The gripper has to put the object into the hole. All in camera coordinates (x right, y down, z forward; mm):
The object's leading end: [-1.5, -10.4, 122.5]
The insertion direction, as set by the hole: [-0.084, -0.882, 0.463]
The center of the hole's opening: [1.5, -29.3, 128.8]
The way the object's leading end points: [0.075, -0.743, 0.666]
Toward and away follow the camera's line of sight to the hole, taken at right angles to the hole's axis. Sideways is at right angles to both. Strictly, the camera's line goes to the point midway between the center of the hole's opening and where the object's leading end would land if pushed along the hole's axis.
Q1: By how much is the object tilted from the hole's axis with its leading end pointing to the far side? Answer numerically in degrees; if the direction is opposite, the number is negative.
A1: 15
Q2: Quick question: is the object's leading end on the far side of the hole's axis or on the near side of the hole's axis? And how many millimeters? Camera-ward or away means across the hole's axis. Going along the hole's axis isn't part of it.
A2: Far side, 2.9 mm
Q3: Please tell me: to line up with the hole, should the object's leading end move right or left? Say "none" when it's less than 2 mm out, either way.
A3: Right
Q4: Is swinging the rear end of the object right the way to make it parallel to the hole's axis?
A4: Yes
